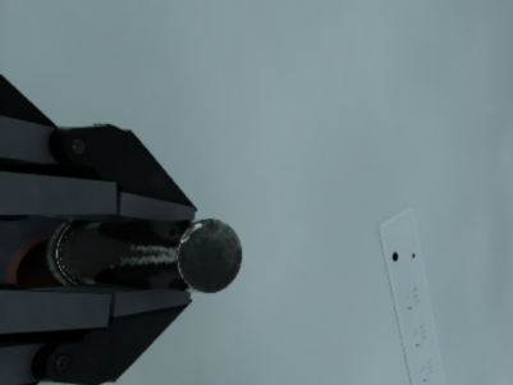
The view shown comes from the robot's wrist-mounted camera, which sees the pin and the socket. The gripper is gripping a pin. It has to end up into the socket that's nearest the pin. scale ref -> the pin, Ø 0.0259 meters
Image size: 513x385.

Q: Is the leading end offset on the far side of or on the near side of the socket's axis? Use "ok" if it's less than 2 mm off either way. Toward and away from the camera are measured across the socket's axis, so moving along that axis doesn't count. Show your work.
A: Leading end at (89, 252), socket at (64, 275)
Gap along the axis ≈ 15.5 mm
Pushed straight in, it lands at (68, 252)
Its miss has a component of 0.6 px to the far side
Scale that way ≈ 3.28 px/mm
Offset = 0.6 / 3.28 = 0.2 mm
So: ok
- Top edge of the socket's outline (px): (69, 236)
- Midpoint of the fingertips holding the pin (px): (150, 254)
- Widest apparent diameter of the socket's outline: 91 px
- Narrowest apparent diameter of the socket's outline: 77 px
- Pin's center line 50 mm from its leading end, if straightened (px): (177, 254)
